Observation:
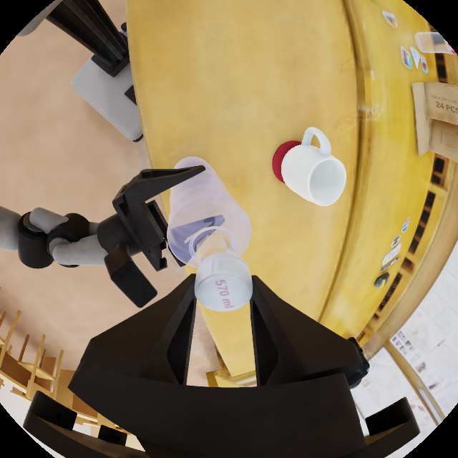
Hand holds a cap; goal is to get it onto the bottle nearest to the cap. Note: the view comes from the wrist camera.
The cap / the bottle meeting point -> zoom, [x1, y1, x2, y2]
[170, 230, 280, 340]
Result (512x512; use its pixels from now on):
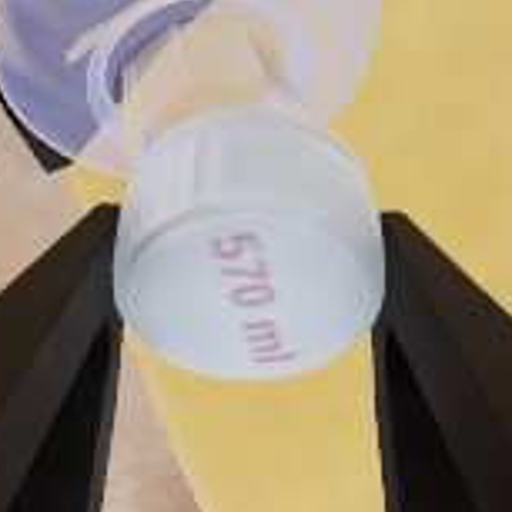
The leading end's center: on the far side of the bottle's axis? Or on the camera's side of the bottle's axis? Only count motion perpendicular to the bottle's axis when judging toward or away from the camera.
camera's side
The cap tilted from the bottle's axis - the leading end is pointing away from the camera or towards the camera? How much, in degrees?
away, 4.9°
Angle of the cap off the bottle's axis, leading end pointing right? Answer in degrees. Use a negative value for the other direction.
12.4
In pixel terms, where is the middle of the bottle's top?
(221, 147)
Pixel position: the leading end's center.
(249, 201)
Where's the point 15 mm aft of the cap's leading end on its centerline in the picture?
(248, 282)
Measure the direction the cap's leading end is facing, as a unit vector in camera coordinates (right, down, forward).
[-0.01, -0.48, 0.88]
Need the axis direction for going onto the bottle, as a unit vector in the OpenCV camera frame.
[-0.24, -0.49, 0.84]
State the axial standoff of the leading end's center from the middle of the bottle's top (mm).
15.5 mm
